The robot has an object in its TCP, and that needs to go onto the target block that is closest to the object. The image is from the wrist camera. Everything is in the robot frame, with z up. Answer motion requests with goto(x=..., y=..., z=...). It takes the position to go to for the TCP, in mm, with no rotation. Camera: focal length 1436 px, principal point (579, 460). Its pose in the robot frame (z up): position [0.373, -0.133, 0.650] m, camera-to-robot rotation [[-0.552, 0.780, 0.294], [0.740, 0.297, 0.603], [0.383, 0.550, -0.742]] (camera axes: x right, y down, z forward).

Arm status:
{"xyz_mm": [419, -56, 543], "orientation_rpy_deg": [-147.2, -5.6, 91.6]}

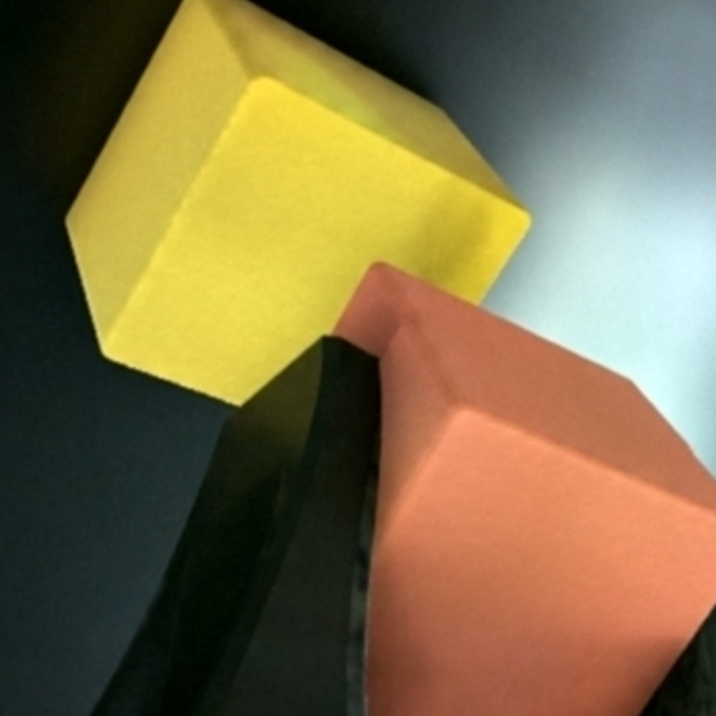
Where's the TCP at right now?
[419, -56, 543]

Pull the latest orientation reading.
[-147.2, -5.6, 91.6]

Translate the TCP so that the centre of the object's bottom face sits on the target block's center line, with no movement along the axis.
goto(x=411, y=-68, z=543)
